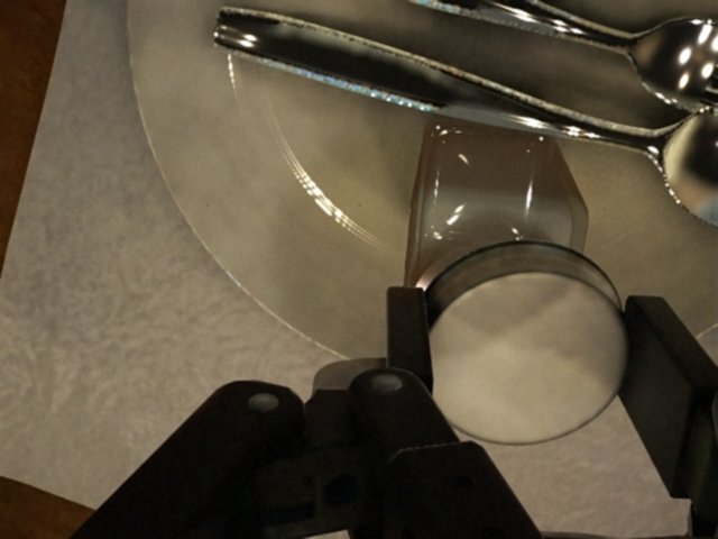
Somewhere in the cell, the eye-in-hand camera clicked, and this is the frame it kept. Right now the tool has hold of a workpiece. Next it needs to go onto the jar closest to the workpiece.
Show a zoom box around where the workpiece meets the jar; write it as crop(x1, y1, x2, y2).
crop(298, 100, 718, 520)
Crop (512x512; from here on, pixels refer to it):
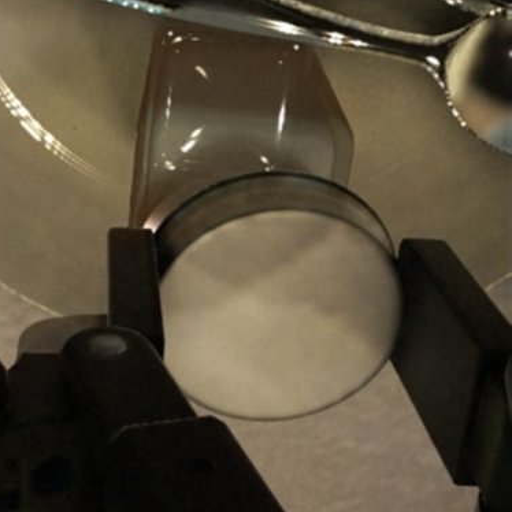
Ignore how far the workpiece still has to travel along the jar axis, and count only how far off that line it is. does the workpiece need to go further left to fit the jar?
yes
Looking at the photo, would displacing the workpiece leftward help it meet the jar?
Yes
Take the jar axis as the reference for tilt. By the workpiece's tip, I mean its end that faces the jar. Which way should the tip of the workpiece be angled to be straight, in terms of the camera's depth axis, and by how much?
Away from the camera, 7°
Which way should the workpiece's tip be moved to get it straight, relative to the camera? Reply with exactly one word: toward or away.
away
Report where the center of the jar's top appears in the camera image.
[238, 269]
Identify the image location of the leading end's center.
[265, 284]
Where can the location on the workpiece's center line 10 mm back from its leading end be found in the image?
[274, 317]
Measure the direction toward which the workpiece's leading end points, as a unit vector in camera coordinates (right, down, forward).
[0.01, -0.47, 0.88]
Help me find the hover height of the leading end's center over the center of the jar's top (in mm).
7.5
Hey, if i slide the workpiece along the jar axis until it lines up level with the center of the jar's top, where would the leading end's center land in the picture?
[262, 265]
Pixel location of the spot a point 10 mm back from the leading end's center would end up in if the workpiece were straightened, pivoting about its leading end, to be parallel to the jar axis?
[268, 311]
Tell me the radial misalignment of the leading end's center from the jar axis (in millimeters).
4.3
